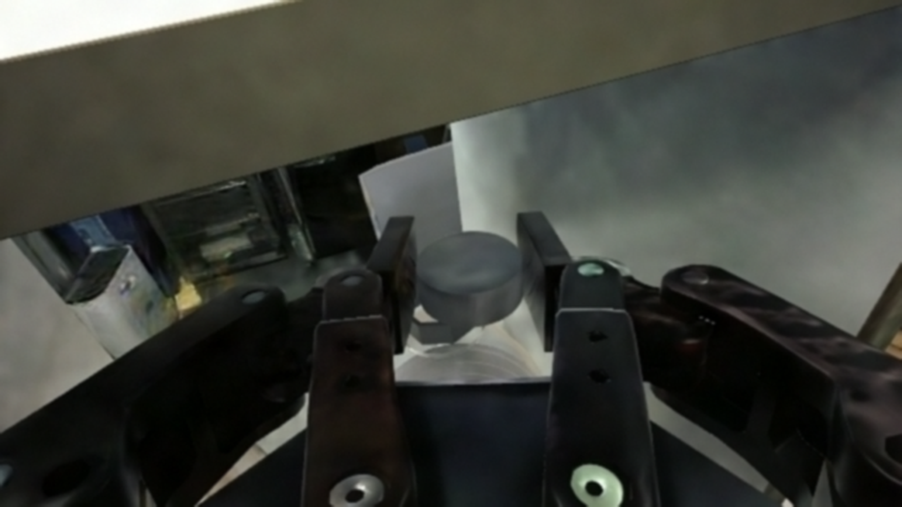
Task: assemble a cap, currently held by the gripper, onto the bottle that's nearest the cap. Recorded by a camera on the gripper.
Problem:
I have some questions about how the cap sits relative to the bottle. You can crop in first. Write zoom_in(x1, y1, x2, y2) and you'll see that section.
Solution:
zoom_in(320, 160, 580, 420)
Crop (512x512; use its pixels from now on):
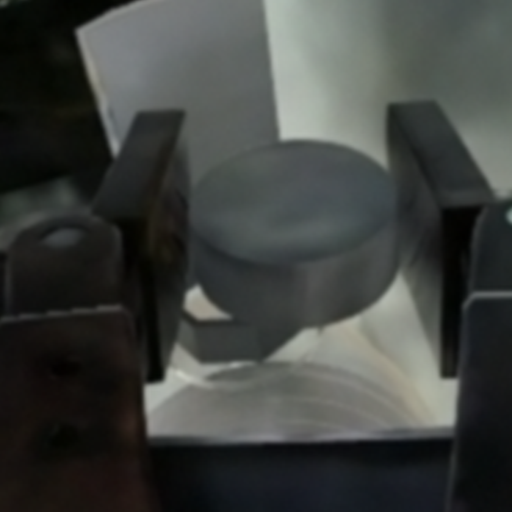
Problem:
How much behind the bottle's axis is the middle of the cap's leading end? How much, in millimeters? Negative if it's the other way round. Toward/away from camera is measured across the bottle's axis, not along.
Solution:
-4
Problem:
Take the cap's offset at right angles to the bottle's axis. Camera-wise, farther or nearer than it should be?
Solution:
Nearer
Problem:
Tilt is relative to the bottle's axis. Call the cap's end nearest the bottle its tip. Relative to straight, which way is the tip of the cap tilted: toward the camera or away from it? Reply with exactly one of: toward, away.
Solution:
toward
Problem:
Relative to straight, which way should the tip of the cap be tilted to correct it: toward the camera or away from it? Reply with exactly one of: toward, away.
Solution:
away
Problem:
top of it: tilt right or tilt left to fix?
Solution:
left
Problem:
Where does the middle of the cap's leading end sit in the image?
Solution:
[297, 261]
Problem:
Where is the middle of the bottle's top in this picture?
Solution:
[229, 269]
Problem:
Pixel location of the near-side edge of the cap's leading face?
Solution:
[311, 330]
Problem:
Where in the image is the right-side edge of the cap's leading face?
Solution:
[397, 248]
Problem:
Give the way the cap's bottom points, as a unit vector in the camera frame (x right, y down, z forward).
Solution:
[0.09, 0.82, 0.57]
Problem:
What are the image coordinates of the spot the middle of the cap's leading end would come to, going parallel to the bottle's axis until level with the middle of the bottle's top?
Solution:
[299, 279]
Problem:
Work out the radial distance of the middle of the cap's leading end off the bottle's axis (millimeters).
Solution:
10 mm
